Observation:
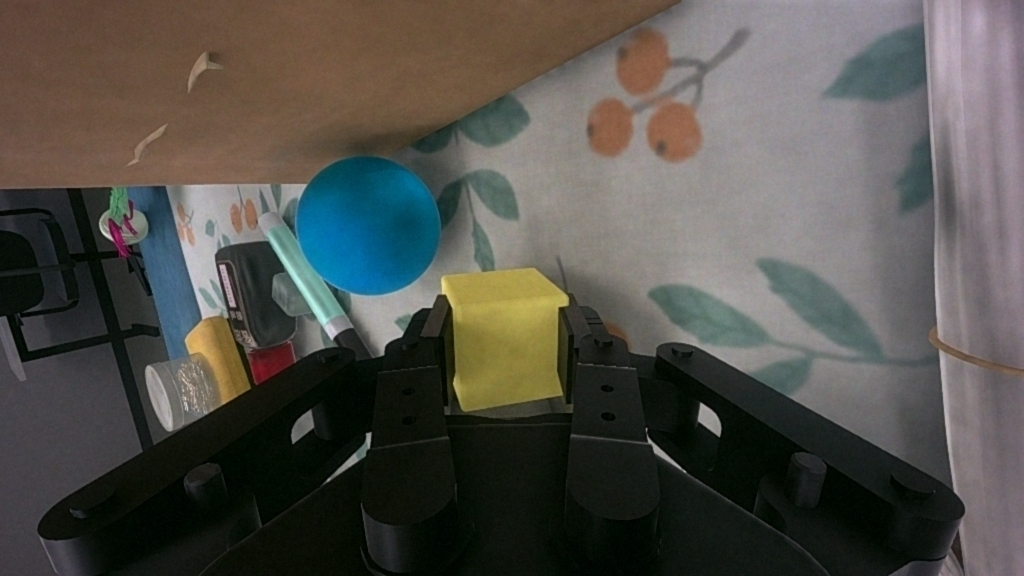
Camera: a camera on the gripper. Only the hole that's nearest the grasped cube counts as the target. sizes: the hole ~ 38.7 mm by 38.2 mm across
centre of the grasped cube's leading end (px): (502, 379)
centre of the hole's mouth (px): (502, 388)
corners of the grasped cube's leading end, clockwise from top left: (445, 364), (533, 351), (568, 396), (462, 414)
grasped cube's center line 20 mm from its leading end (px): (501, 327)
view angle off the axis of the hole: 62.1 degrees
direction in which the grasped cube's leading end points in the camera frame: [0.01, 0.95, 0.30]
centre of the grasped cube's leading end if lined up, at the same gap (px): (502, 385)
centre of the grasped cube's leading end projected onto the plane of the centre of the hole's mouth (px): (502, 382)
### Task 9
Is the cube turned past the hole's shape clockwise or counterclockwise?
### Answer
counterclockwise
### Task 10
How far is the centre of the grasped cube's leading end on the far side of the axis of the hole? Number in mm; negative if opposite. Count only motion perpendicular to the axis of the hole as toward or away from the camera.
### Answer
+4.6
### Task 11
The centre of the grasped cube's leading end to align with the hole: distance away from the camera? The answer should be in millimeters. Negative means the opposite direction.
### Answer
-4.6
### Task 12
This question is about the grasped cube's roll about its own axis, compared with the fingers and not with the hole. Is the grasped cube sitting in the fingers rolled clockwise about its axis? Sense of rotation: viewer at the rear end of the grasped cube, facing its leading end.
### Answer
no
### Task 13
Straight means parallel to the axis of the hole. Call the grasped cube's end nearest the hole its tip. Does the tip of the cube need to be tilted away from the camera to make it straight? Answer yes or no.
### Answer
no
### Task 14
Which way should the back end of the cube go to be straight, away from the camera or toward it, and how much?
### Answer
Away from the camera, 2.3 degrees.
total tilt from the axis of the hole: 2.4 degrees
